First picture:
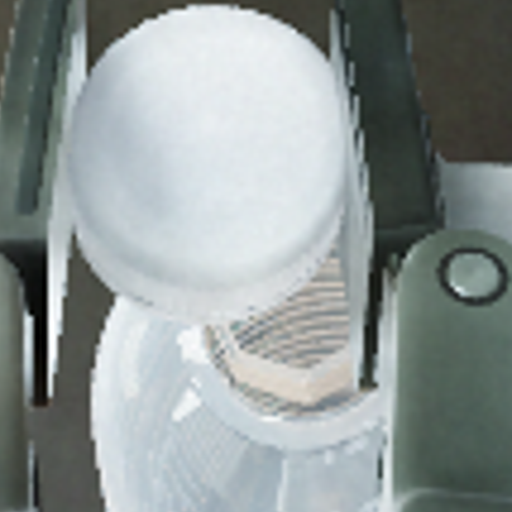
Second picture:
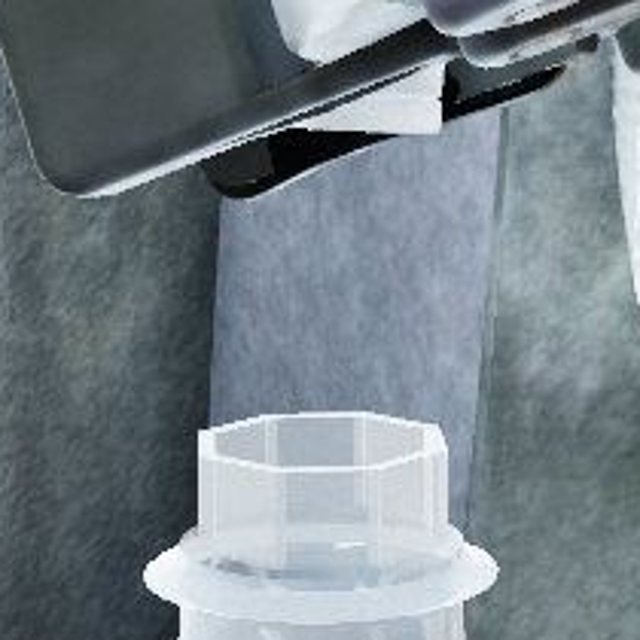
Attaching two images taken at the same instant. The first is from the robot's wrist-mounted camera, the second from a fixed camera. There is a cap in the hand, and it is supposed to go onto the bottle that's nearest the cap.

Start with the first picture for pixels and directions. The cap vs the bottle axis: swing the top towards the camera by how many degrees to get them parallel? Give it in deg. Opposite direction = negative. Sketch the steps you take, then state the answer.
Bottom at [209, 180]
10 mm back along its center line: [212, 142]
If it were straight, that would be at [198, 142]
The difference has a component of 4.0 px towards the camera
At about 9.74 px/mm, that's 4.0 / 9.74 = 0.4 mm
Its top leans asin(0.4 / 10) = 2° that way, so its bottom points away from the camera
=> -2
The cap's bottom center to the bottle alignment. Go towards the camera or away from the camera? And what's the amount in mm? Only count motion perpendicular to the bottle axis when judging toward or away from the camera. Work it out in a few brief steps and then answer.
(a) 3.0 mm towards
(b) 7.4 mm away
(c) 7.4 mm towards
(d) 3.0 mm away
The first picture: bottom at [209, 180], bottle at [297, 278]
The second picture: bottom at [273, 123], bottle at [320, 440]
Let g be the gap along the axis, d the offset away from the first picture's camera, and s the offset to the right in the first picture
s ≈ -7.0 mm
In the first picture it looks 11.2 mm out along the axis: 0.3 g + 0.95 d + 0.06 s = 11.2
In the second picture it looks 27.0 mm out along the axis: 0.97 g + 0.04 d + 0.23 s = 27.0
Solving: g = 29.4 mm, d = 3.0 mm
=> a
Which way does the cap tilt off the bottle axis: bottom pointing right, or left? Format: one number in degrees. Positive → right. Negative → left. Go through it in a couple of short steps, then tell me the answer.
Bottom at [209, 180]
10 mm back along its center line: [212, 142]
If it were straight, that would be at [198, 142]
The difference has a component of 13.3 px right
At about 10.36 px/mm, that's 13.3 / 10.36 = 1.3 mm
Its top leans asin(1.3 / 10) = 7° that way, so its bottom points left
=> -7
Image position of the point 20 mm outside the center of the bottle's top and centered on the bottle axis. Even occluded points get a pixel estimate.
[286, 219]
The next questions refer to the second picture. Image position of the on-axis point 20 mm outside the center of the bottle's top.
[320, 218]
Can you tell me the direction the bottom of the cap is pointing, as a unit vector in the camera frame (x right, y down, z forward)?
[-0.06, 1.00, -0.03]
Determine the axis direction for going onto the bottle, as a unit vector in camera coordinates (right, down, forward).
[-0.01, 1.00, 0.09]
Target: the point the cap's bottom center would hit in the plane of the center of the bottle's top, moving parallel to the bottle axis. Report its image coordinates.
[273, 458]
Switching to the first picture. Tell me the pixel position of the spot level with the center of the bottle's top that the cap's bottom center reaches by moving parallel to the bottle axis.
[234, 272]
